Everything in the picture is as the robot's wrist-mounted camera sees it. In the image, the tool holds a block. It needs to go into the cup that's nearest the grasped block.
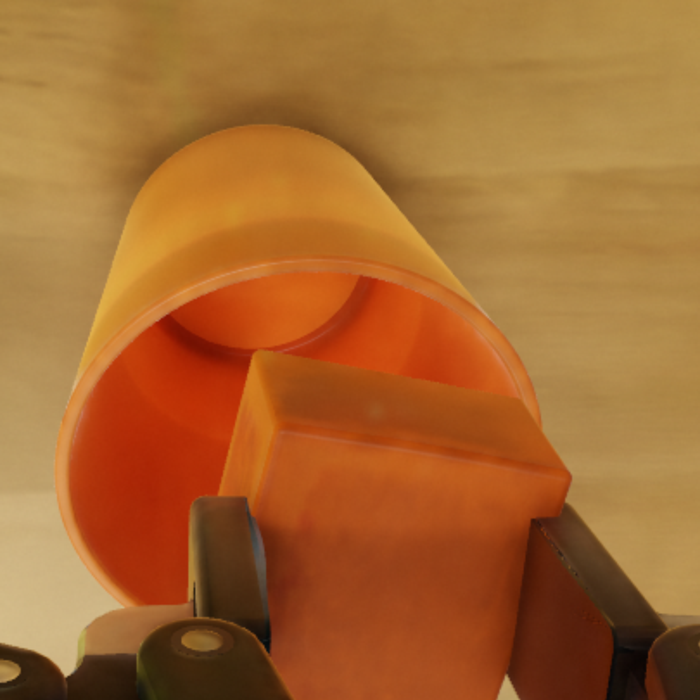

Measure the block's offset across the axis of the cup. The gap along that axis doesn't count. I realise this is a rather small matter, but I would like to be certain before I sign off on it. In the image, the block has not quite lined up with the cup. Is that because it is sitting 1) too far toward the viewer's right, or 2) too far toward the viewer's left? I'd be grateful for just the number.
1
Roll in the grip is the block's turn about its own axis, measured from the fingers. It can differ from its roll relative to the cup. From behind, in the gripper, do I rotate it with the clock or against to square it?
against
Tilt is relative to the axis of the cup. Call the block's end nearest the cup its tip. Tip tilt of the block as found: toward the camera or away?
As found, the tip is tilted 12.2° away from the camera.
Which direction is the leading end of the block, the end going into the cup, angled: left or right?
left
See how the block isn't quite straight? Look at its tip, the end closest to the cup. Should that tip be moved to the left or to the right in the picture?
Right
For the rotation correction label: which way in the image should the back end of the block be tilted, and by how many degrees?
Left, 2.3°
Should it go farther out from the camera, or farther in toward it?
Farther out from the camera, 12.6 mm.
